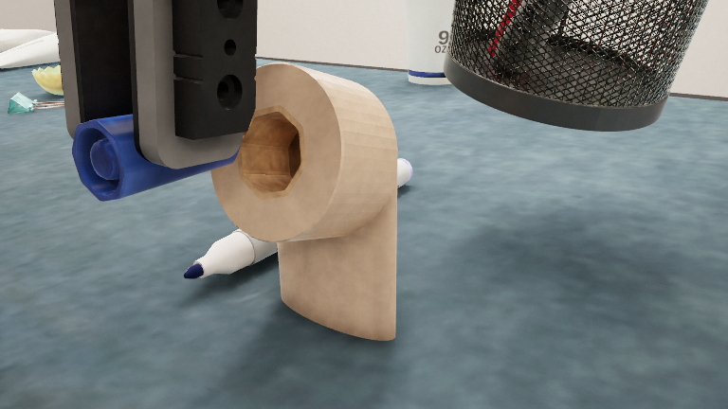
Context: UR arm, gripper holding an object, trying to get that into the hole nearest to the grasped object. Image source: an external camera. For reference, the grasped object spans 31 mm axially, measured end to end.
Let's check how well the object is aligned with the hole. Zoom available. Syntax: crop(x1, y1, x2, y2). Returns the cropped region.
crop(40, 0, 400, 360)
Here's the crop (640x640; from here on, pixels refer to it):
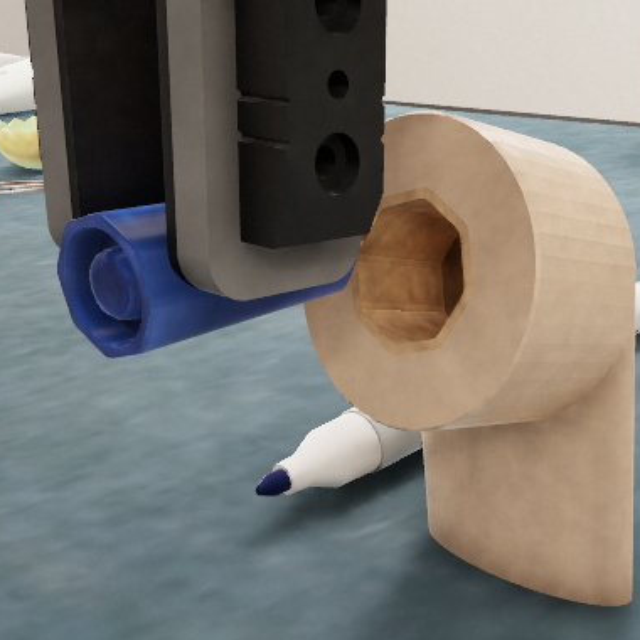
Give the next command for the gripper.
Swing the object's back end 15° toward the top of the picture and 2° away from the viewer, pivoting on its leading end. Shift the object 3.0 mm toward the bottom of the picture and 2.9 mm toward the viewer. Then push it straight in.
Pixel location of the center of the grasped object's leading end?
[315, 239]
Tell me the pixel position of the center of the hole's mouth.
[408, 271]
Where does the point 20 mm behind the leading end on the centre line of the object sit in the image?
[188, 268]
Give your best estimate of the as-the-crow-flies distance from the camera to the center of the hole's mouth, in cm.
14.8 cm
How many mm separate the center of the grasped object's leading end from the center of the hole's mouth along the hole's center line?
15.1 mm
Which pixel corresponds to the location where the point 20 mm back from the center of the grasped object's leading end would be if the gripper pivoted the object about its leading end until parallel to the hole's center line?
[182, 224]
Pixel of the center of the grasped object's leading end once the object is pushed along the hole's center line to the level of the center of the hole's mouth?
[395, 249]
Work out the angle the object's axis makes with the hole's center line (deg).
15
